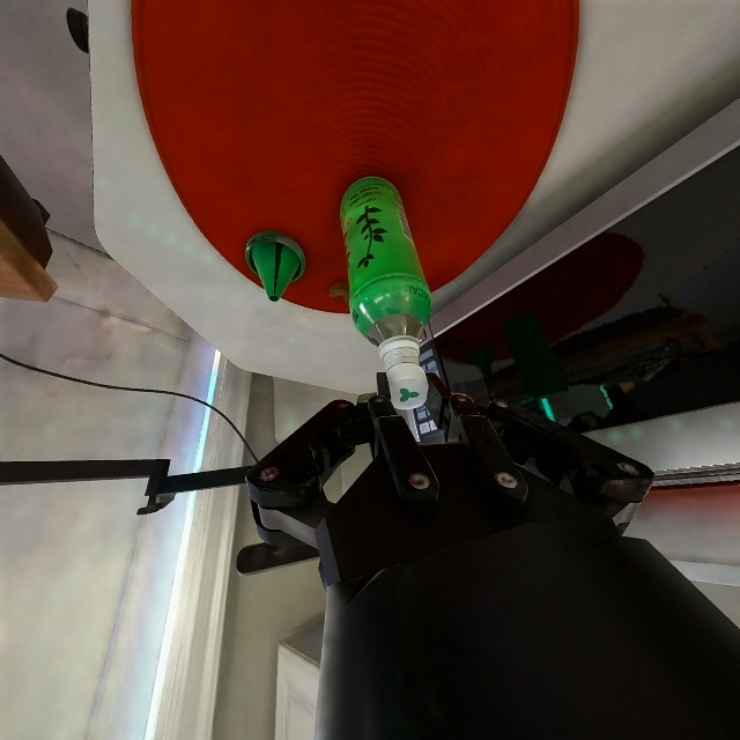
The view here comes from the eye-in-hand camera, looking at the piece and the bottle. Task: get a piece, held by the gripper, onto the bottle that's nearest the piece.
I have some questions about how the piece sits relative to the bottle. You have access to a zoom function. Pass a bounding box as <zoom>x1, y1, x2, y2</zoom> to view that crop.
<zoom>340, 320, 460, 440</zoom>
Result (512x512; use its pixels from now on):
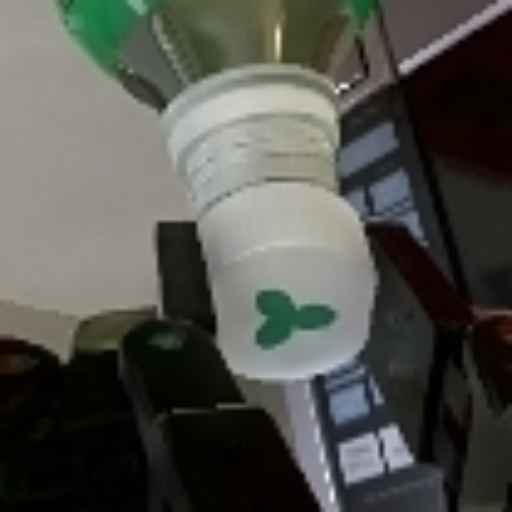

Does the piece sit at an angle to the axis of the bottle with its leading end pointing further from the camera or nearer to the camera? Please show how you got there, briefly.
If it were straight, the piece would be seen about 67° from end-on
It's seen about 41° from end-on
Its back end leans 67 - 41 = 26° nearer to the camera, so its leading end points further from the camera
Answer: Further
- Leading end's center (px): (275, 251)
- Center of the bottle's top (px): (268, 212)
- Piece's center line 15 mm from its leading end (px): (288, 312)
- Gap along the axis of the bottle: 8.2 mm
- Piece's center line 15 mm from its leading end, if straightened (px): (292, 335)
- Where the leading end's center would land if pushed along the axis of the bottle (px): (266, 208)
